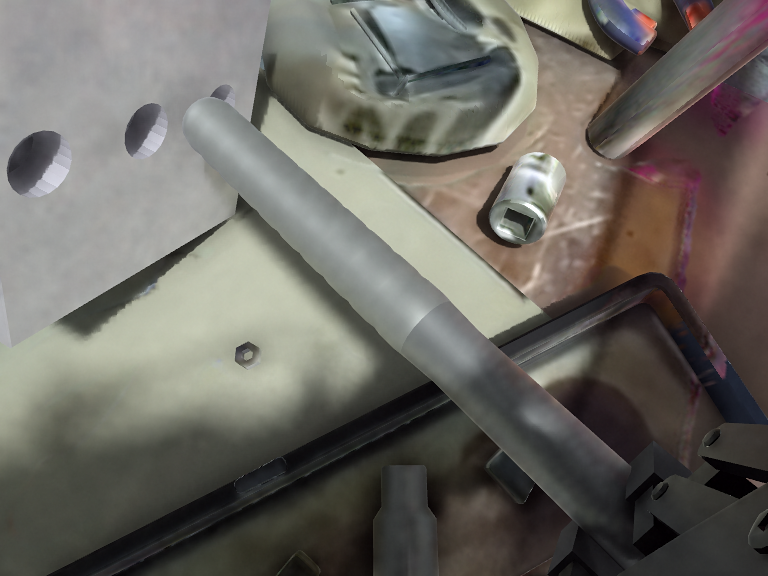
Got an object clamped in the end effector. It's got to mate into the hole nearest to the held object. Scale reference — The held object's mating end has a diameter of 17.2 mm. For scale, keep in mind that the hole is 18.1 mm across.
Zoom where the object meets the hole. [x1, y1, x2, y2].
[0, 0, 400, 400]
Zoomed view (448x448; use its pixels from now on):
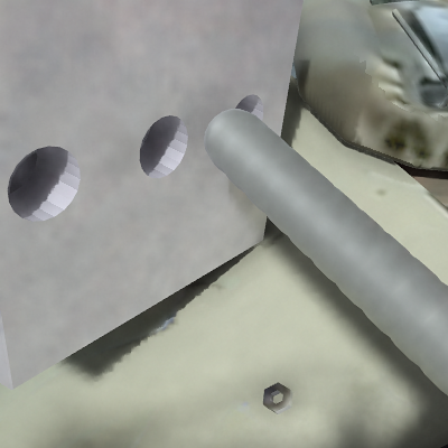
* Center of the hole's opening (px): (164, 147)
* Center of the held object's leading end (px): (228, 133)
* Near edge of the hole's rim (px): (143, 138)
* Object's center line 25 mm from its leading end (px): (280, 182)
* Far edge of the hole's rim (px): (183, 156)
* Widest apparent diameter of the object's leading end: 59 px
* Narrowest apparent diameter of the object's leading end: 48 px
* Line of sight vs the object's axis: 41 deg
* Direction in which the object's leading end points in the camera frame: [-0.67, -0.63, 0.39]
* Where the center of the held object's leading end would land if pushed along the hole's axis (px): (181, 110)
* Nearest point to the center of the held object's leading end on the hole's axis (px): (211, 171)
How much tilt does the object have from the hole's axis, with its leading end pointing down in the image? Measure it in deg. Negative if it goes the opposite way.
-13
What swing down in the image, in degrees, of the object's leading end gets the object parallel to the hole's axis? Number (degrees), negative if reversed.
13
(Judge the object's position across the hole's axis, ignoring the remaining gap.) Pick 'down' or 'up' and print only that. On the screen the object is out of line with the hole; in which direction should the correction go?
down
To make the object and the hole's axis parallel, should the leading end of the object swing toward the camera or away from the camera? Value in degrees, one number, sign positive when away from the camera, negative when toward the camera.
-18
